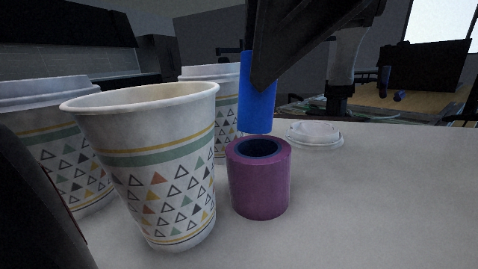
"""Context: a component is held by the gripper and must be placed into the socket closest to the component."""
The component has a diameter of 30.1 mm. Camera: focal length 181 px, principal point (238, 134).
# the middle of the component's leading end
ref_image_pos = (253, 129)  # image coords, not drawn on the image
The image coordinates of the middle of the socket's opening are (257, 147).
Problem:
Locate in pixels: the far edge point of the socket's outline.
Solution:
(256, 138)
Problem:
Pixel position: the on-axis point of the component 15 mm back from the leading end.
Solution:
(255, 111)
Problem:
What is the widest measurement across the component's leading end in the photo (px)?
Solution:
35
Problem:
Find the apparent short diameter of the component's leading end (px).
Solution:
9
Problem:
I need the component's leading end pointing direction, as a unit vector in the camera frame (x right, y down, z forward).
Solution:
[-0.06, 0.96, 0.29]
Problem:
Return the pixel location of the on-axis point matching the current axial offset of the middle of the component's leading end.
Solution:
(256, 128)
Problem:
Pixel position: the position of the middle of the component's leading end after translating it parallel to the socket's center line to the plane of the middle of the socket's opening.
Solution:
(254, 147)
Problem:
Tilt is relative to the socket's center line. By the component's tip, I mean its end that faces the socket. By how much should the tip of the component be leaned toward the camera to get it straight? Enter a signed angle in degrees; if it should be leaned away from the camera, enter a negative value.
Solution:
-6°
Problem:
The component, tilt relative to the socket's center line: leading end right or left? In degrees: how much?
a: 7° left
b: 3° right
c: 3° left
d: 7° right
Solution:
a
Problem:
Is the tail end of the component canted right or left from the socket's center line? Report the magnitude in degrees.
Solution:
7° right
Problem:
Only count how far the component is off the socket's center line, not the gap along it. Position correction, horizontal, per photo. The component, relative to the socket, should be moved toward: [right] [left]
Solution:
Right
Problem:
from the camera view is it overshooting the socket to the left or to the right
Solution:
to the left
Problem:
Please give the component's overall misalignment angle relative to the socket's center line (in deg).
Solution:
9
